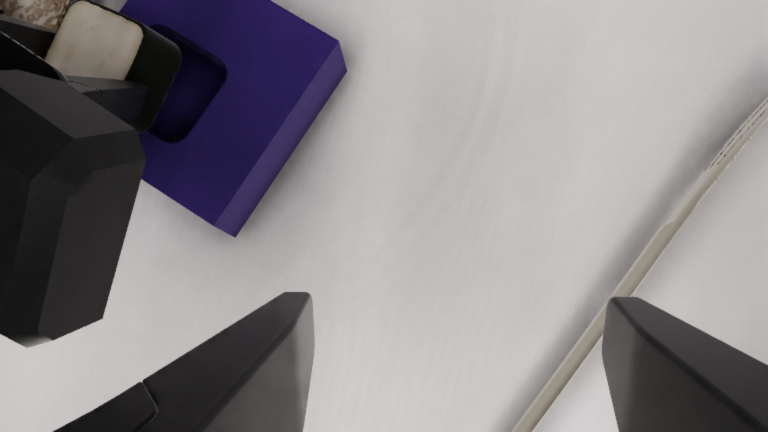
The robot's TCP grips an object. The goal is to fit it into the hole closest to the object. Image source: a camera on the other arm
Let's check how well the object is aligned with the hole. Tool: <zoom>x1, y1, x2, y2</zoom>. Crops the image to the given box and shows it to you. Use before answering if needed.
<zoom>0, 0, 330, 330</zoom>
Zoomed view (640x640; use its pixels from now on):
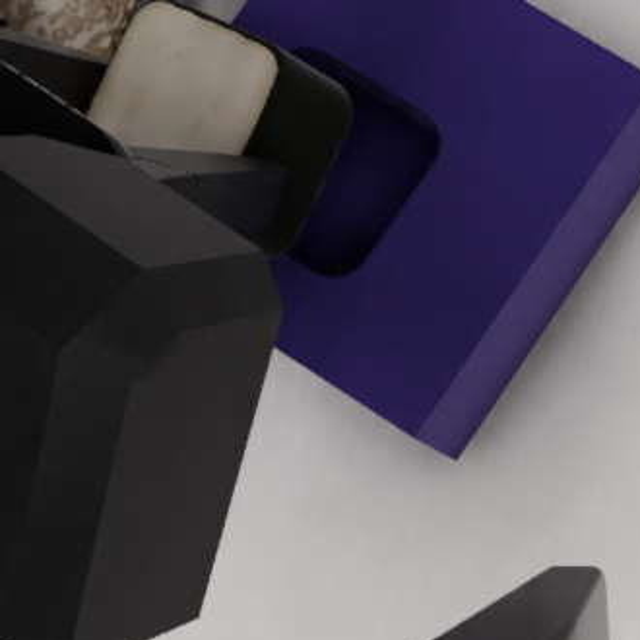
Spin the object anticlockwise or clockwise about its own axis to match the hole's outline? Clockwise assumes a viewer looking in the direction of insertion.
clockwise
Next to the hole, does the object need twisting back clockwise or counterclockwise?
clockwise
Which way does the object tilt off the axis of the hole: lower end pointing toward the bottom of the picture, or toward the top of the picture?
up
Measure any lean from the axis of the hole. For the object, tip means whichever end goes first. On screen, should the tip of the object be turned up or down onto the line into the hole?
down
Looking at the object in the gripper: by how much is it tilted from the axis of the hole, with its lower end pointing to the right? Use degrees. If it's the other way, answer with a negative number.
15
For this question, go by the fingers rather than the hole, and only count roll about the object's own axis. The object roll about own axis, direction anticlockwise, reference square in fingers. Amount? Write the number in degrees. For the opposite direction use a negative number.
6
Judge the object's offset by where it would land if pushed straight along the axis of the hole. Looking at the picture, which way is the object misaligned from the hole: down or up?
Down
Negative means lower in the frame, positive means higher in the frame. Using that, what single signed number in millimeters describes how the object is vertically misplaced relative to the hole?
-0.9 mm
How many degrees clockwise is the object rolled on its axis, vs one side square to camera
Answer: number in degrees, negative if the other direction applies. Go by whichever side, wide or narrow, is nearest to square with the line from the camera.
0
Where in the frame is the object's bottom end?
[252, 150]
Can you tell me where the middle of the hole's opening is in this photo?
[319, 160]
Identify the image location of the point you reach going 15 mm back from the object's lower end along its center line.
[204, 126]
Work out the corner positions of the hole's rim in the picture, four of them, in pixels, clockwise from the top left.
[295, 33], [455, 130], [343, 291], [183, 189]
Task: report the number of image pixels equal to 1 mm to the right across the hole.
4.6
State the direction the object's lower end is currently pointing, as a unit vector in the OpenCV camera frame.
[0.31, 0.13, 0.94]
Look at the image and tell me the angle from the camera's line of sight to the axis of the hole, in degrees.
28
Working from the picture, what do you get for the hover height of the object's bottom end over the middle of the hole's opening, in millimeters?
9.1
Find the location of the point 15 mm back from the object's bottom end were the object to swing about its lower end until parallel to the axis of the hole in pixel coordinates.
[222, 122]
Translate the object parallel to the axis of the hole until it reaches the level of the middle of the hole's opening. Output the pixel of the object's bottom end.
[269, 165]
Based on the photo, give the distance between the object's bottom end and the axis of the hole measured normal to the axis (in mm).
10.9
